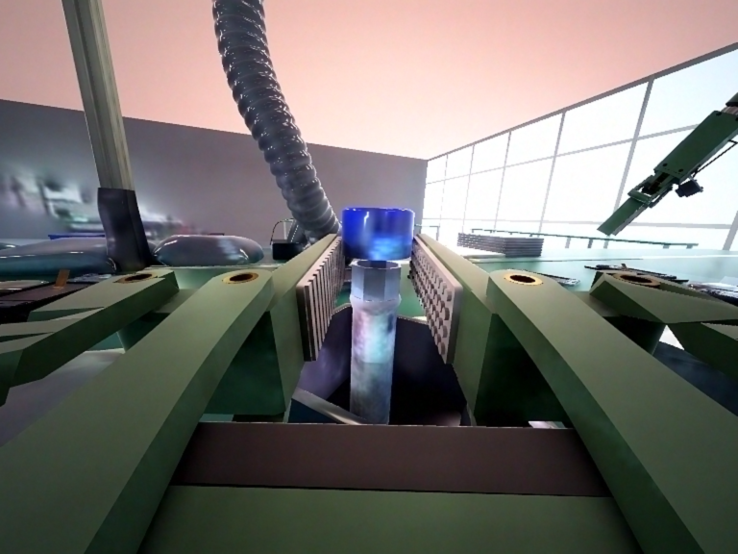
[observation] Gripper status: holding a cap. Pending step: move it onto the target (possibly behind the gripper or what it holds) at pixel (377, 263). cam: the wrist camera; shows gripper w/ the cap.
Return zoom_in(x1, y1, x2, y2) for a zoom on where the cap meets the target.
zoom_in(300, 200, 420, 320)
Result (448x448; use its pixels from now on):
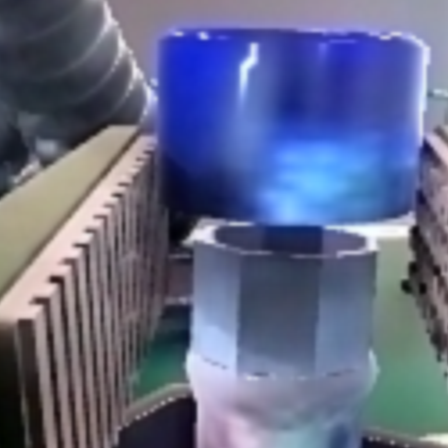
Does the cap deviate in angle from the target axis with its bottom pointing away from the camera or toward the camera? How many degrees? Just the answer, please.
away, 1°
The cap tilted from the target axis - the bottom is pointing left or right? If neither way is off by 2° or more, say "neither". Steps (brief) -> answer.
Bottom at (286, 200)
20 mm back along its center line: (291, 45)
If it were straight, that would be at (293, 45)
The difference has a component of 2.3 px left
At about 7.83 px/mm, that's 2.3 / 7.83 = 0.3 mm
Its upper end leans asin(0.3 / 20) = 1° that way, so its bottom points right
Answer: neither
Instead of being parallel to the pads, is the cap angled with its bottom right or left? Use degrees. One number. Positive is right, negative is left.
-2
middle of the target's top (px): (288, 237)
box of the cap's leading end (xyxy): [156, 182, 414, 225]
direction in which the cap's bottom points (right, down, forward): [-0.03, 0.97, 0.26]
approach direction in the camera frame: [-0.04, 0.97, 0.24]
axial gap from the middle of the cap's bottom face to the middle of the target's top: 7.8 mm
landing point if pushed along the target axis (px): (283, 258)
